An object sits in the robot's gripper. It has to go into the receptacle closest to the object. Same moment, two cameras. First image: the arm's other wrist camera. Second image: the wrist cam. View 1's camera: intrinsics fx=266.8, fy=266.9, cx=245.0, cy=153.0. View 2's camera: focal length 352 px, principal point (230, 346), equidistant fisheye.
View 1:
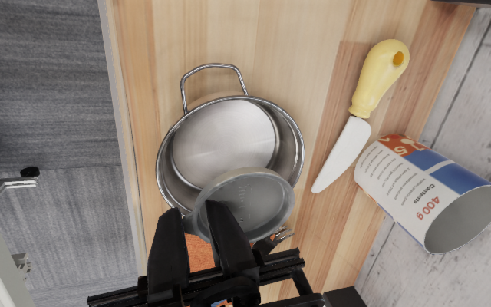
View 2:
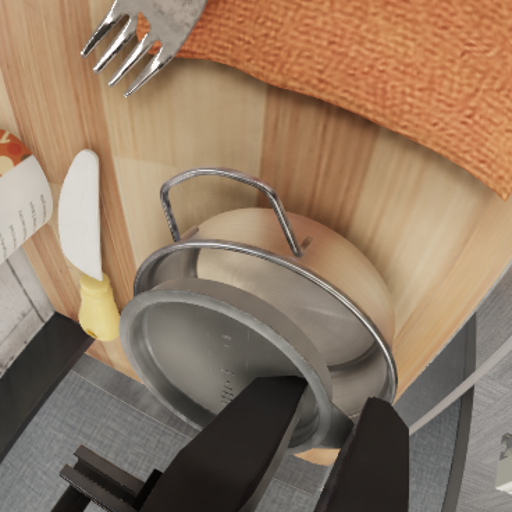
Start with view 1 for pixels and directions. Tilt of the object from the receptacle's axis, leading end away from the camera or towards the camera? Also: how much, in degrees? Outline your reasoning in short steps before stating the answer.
Leading end at (242, 203)
10 mm back along its center line: (246, 216)
If it were straight, that would be at (246, 214)
The difference has a component of 1.5 px away from the camera
At about 1.21 px/mm, that's 1.5 / 1.21 = 1.2 mm
Its rear end leans asin(1.2 / 10) = 7° that way, so its leading end points towards the camera
So: Towards, 7 deg
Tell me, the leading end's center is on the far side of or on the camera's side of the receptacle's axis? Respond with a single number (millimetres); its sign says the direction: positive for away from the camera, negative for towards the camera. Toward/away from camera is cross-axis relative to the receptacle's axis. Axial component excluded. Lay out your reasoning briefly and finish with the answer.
View 1: leading end at (242, 203), receptacle at (235, 170)
View 2: leading end at (228, 367), receptacle at (252, 361)
Let g be the gap along the axis, d the offset away from view 1's camera, and s the offset to the right in view 1
s ≈ -4.1 mm
In view 1 it looks 21.2 mm out along the axis: 0.58 g + 0.81 d + 0.02 s = 21.2
In view 2 it looks 4.5 mm out along the axis: 0.87 g - 0.42 d + 0.26 s = 4.5
Solving: g = 14.2 mm, d = 16.1 mm
So: 16.1
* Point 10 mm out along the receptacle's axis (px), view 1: (239, 178)
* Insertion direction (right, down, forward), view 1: [-0.26, -0.48, 0.84]
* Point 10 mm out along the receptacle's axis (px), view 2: (239, 385)
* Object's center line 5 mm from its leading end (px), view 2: (220, 379)
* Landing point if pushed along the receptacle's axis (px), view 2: (249, 330)
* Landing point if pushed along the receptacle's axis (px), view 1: (237, 190)
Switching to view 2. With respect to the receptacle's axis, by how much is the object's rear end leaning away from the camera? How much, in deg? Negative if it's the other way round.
-7
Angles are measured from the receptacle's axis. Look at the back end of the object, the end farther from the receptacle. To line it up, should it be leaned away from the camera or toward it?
Away
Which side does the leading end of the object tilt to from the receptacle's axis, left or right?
Right
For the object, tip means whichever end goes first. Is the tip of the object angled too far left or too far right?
Too far right
